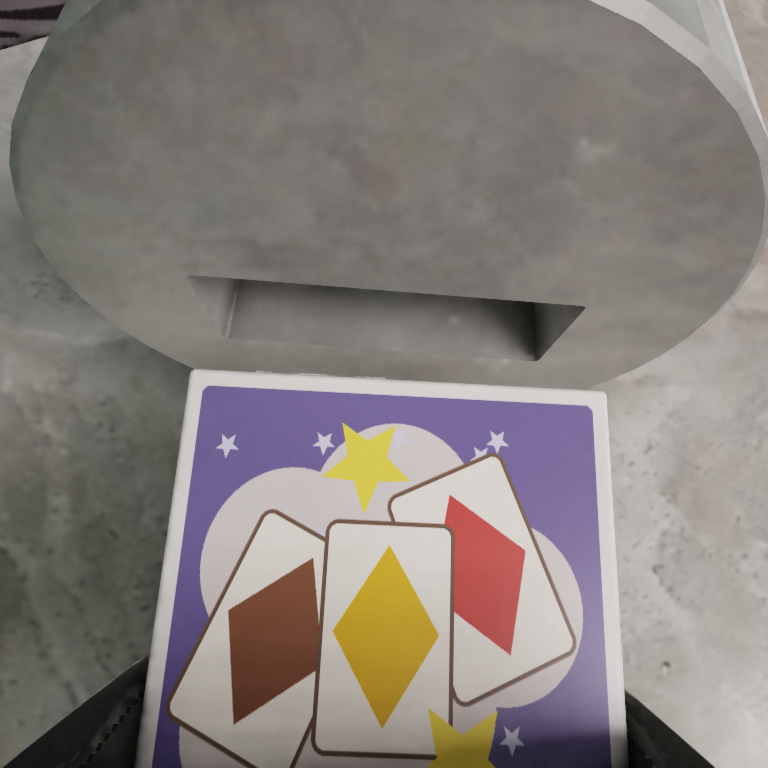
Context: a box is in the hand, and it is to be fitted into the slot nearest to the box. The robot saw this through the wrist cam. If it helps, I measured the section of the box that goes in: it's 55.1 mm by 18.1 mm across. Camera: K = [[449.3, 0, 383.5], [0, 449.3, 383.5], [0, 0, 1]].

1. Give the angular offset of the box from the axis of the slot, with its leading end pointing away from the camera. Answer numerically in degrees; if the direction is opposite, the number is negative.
-9
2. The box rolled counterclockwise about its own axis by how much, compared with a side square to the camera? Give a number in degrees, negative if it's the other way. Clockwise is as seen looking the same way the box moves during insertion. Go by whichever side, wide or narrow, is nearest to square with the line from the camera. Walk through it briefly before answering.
Across its leading end, its midline runs from (212, 379) to (577, 399)
Square to the camera, that would run from (216, 381) to (581, 397)
So it's rolled about 3° clockwise
Answer: -3
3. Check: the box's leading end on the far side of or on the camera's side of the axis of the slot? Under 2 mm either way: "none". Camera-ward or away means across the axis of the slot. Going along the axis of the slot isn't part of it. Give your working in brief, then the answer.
Leading end at (396, 389), slot at (384, 323)
Gap along the axis ≈ 11.1 mm
Pushed straight in, it lands at (400, 324)
Its miss has a component of 0.2 px towards the camera
Scale that way ≈ 3.03 px/mm
Offset = 0.2 / 3.03 = 0.1 mm
Answer: none
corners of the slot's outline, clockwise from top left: (184, 274), (587, 306), (537, 361), (224, 337)
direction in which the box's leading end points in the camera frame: [0.05, -0.98, 0.21]
